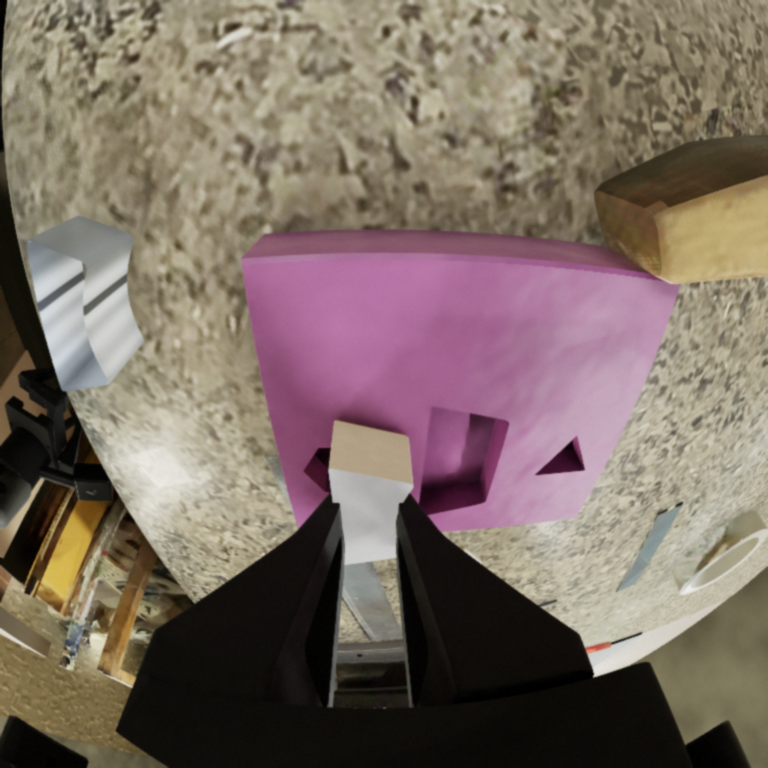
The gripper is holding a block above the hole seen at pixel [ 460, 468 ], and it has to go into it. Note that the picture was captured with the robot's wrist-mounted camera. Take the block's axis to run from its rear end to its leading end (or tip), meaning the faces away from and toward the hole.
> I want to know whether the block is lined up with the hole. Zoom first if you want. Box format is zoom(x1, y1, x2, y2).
zoom(170, 180, 630, 640)
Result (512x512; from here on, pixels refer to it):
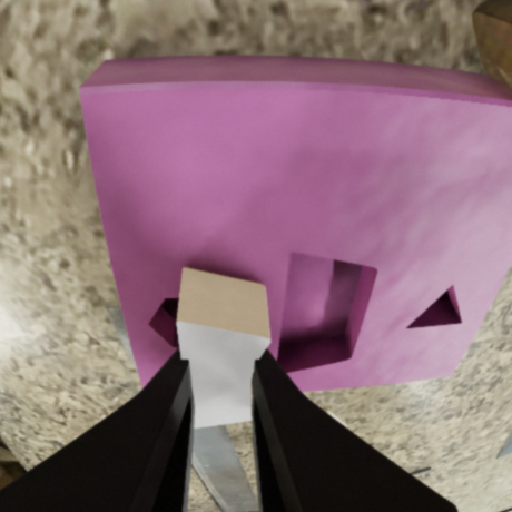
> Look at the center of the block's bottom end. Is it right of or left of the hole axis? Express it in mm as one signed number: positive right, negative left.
-27.9
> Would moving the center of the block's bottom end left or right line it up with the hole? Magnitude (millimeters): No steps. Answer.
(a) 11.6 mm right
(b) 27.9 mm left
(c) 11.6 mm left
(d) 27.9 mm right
d
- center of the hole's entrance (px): (323, 320)
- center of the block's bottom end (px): (225, 331)
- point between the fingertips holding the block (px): (222, 360)
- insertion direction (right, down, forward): [-0.03, -0.59, 0.81]
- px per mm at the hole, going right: 3.5
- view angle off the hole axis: 50 deg
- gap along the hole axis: 1.0 mm
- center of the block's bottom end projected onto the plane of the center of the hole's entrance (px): (225, 329)
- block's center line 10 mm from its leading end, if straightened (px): (226, 360)
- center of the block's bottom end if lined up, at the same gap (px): (324, 323)
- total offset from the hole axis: 27.9 mm
